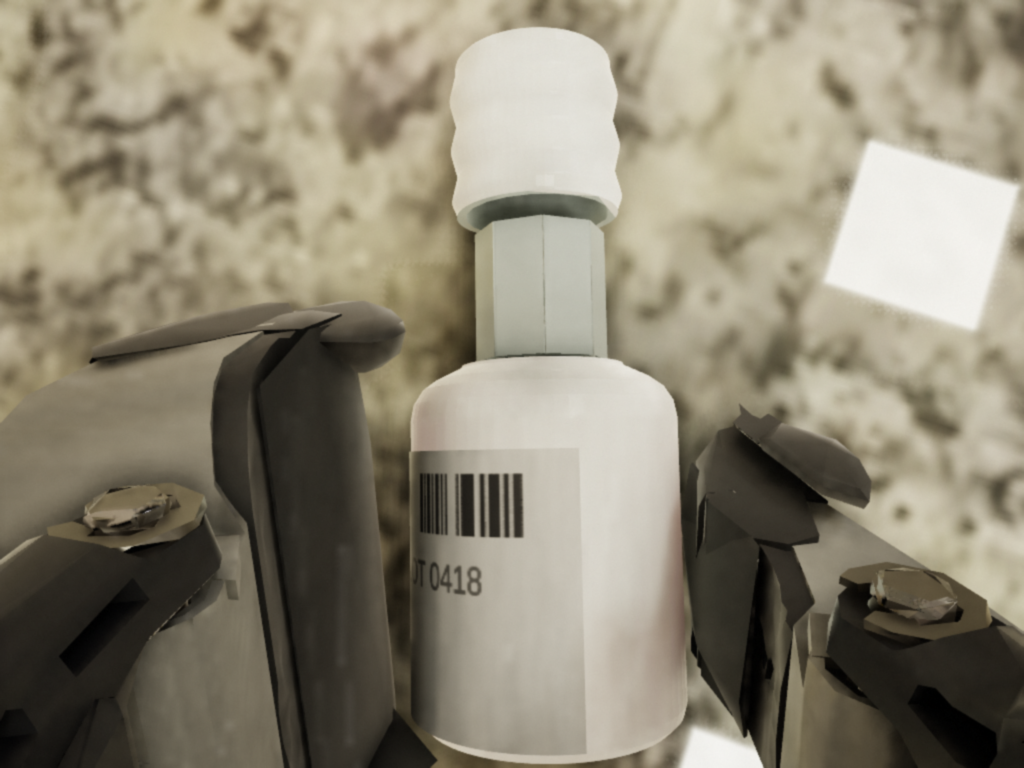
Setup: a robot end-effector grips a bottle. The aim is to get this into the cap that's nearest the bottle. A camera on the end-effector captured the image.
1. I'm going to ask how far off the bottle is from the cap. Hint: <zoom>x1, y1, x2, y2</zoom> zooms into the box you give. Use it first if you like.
<zoom>220, 10, 830, 620</zoom>
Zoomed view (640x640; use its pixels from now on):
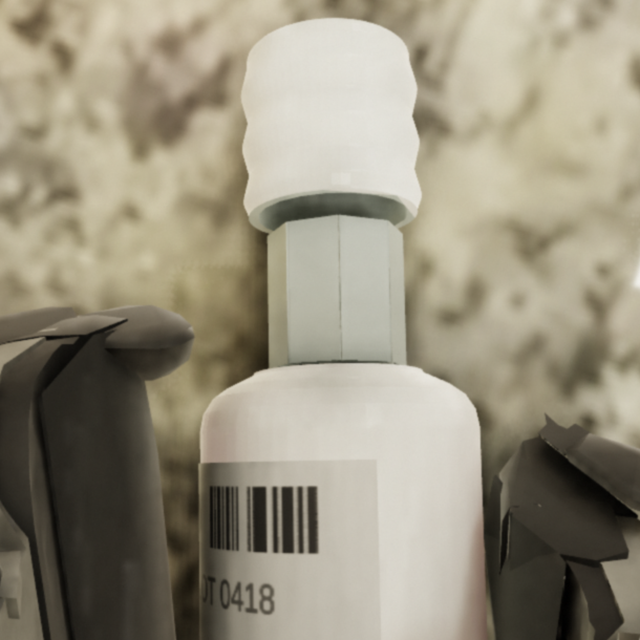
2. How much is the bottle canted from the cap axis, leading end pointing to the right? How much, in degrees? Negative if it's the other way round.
1
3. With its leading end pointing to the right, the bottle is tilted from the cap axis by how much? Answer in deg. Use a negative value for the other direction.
1
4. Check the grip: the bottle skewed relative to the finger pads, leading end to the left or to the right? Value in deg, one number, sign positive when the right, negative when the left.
1
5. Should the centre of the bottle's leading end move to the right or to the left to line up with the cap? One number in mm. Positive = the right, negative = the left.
-0.2
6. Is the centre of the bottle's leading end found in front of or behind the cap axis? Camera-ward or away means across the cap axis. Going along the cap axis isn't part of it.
Behind
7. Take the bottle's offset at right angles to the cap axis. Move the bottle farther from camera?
No
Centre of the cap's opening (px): (332, 216)
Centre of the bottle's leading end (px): (335, 235)
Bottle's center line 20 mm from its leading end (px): (338, 401)
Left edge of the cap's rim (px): (257, 220)
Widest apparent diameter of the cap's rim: 150 px
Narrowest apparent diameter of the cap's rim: 45 px
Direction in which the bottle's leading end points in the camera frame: [-0.02, -1.00, 0.09]
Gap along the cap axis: 1.7 mm
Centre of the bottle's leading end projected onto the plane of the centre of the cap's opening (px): (334, 221)
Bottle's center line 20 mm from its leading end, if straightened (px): (340, 401)
